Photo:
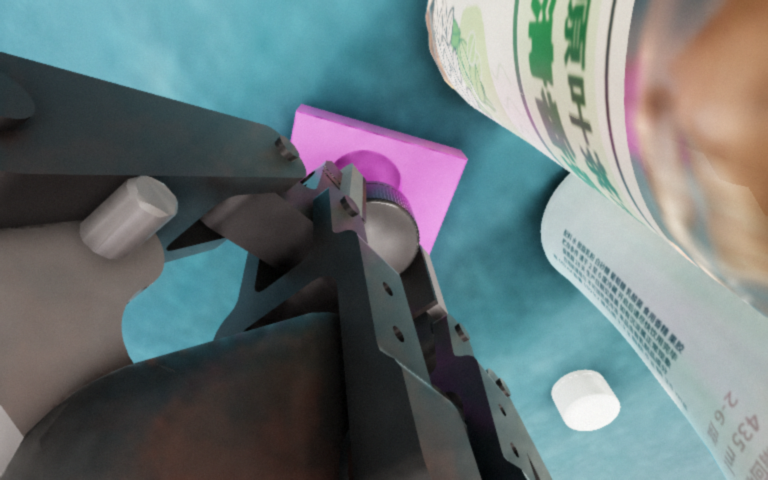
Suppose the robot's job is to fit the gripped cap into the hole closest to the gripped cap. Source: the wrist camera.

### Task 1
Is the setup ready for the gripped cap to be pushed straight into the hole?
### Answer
Not yet. Swing the gripped cap's back end 2.1° away from the camera, pivoting on its leading end. Move the gripped cap 0.25 cm left and 0.24 cm toward the camera. Then guide it straight in.
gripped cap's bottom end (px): [371, 221]
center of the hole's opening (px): [364, 187]
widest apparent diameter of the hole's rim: 77 px
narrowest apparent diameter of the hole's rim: 72 px
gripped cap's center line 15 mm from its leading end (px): [373, 240]
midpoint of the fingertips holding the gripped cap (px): [367, 234]
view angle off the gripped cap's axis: 23.9°
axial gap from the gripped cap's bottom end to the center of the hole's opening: 2.61 cm
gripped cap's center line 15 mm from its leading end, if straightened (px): [371, 242]
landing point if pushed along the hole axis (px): [370, 193]
